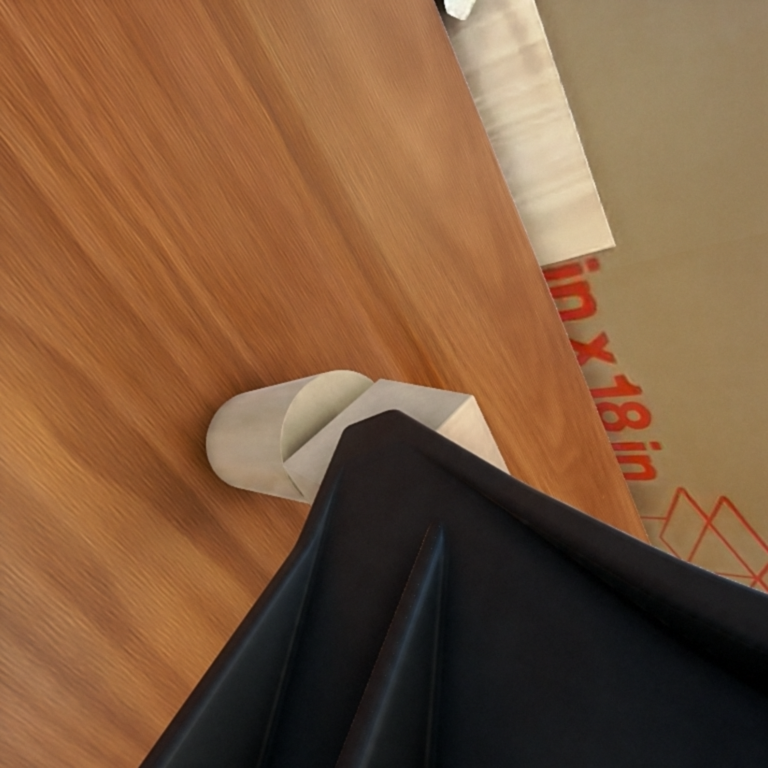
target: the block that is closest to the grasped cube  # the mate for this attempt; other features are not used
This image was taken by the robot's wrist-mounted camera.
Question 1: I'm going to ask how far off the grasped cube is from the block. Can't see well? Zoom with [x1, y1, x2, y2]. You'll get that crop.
[170, 320, 500, 650]
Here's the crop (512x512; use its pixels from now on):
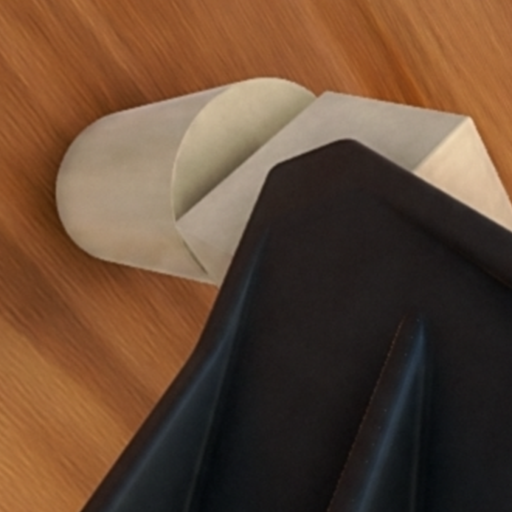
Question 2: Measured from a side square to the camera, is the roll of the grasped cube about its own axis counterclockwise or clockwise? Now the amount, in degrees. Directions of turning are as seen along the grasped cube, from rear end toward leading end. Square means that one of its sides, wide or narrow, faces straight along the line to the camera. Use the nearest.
28.1° clockwise
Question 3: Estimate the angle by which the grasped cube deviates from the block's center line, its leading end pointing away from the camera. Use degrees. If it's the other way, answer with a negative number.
1.1
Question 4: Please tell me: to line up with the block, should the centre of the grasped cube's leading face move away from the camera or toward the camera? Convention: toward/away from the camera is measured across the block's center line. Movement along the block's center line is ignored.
toward
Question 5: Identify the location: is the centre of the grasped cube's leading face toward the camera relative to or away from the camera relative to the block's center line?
away
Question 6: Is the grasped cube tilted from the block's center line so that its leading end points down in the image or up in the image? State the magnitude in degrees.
5.3° up
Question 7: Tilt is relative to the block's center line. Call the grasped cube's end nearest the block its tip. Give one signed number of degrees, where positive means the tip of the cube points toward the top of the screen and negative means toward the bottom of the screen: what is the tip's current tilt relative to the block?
5.3
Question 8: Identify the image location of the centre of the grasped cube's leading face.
[302, 233]
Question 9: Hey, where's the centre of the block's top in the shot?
[268, 184]
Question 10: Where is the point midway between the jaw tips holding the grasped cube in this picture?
[383, 224]
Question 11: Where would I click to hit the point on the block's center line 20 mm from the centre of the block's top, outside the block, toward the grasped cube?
[357, 203]
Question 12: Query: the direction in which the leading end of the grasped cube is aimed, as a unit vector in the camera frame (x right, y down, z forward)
[-0.60, -0.13, 0.79]
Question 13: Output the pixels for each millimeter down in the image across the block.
6.8
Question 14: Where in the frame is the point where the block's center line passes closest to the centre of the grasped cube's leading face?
[298, 191]
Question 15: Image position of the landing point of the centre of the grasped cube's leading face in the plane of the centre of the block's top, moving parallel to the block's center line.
[272, 224]
